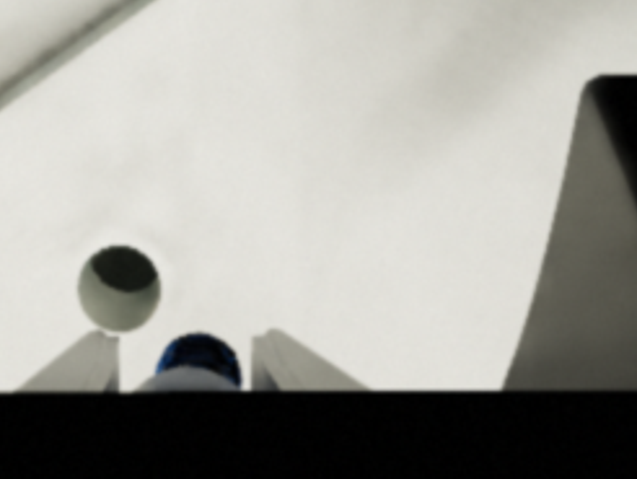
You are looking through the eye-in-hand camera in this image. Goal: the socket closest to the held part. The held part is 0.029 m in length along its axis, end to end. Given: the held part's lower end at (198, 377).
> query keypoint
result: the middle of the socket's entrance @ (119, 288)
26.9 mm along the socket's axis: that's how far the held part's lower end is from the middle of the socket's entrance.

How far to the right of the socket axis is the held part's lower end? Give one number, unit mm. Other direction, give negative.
+9.1
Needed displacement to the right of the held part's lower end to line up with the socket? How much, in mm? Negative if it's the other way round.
-9.1
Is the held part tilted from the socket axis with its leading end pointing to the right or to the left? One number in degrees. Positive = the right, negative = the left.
+2
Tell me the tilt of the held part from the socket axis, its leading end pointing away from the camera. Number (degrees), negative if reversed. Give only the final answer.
+3
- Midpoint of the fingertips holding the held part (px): (177, 374)
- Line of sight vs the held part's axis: 15 deg
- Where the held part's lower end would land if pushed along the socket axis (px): (203, 290)
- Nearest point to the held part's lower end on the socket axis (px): (101, 374)
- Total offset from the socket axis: 9.1 mm
